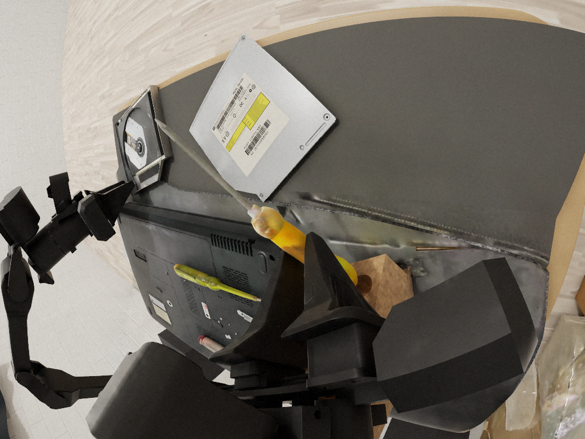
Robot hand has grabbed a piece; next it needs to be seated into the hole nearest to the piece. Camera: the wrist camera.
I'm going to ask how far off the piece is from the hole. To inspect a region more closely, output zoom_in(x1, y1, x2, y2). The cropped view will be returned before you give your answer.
zoom_in(270, 190, 430, 350)
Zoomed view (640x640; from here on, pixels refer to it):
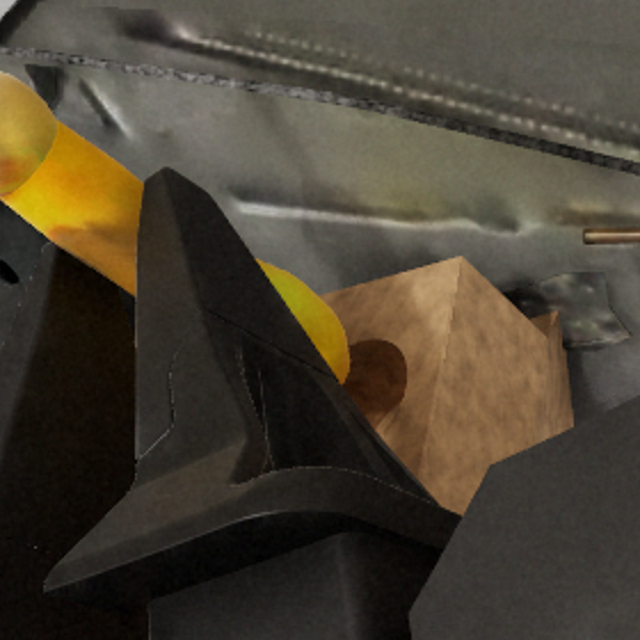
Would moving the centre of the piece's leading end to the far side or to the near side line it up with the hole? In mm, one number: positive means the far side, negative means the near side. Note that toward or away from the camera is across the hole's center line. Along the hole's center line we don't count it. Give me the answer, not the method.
-6.8
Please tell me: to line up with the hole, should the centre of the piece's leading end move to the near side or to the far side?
near side
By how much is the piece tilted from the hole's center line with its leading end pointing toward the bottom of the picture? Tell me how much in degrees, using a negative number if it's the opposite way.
1
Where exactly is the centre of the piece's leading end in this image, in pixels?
(323, 377)
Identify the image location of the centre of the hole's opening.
(351, 397)
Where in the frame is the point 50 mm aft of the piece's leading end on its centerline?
(114, 215)
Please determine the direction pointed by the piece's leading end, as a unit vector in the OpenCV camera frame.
[0.73, 0.59, 0.35]
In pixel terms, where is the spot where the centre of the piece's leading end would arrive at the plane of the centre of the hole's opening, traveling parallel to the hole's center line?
(330, 382)
